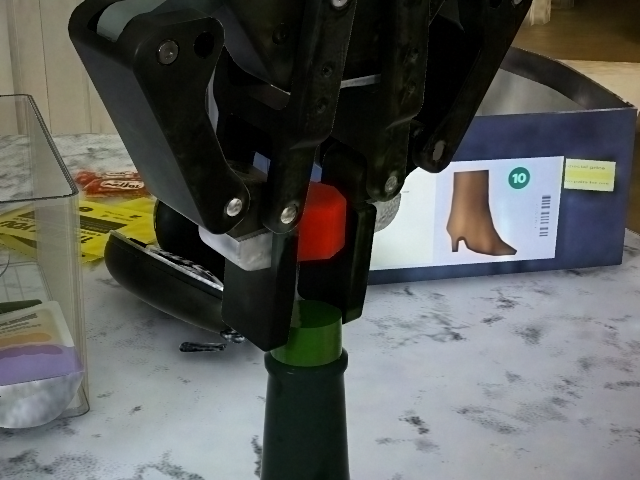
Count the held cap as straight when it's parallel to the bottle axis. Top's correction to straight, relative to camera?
5° away from the camera.
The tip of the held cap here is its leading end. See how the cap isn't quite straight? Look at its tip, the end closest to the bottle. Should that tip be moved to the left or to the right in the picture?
Right
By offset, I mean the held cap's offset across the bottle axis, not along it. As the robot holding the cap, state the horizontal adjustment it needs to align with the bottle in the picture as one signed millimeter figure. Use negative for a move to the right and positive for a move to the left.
-1.9 mm
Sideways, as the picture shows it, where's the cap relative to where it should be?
Too far left
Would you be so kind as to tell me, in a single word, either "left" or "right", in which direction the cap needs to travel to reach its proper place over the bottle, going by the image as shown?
right
